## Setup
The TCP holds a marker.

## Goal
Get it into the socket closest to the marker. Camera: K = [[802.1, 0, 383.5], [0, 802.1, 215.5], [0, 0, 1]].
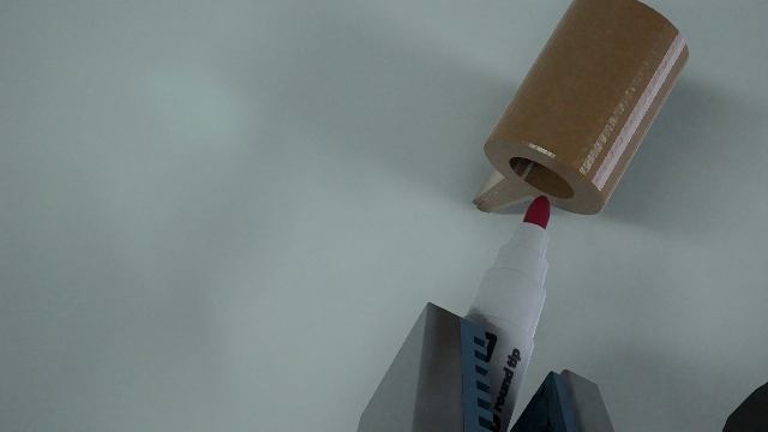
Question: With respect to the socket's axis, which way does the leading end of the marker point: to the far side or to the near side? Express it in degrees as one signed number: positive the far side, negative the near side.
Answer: 14
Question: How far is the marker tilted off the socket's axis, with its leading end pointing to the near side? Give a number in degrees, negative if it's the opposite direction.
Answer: -14
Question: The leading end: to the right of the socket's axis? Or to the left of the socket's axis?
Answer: right
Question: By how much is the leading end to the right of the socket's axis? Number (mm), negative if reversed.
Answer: 2.1
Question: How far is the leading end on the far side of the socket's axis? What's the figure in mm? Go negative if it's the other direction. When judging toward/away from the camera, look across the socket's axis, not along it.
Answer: -0.3
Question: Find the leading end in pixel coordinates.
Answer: (544, 196)
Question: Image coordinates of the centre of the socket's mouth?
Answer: (541, 178)
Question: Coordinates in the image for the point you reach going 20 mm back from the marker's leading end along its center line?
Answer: (510, 295)
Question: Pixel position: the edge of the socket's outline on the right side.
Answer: (573, 196)
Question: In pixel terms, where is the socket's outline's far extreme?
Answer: (535, 188)
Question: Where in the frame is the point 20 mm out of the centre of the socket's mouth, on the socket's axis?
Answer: (484, 273)
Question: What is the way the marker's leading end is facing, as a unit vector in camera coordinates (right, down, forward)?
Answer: [0.37, -0.83, 0.43]
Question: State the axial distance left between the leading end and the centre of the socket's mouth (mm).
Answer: 2.8 mm
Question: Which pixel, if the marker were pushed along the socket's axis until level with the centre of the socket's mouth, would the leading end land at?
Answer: (551, 183)
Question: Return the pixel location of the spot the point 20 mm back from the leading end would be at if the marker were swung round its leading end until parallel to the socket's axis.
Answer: (487, 293)
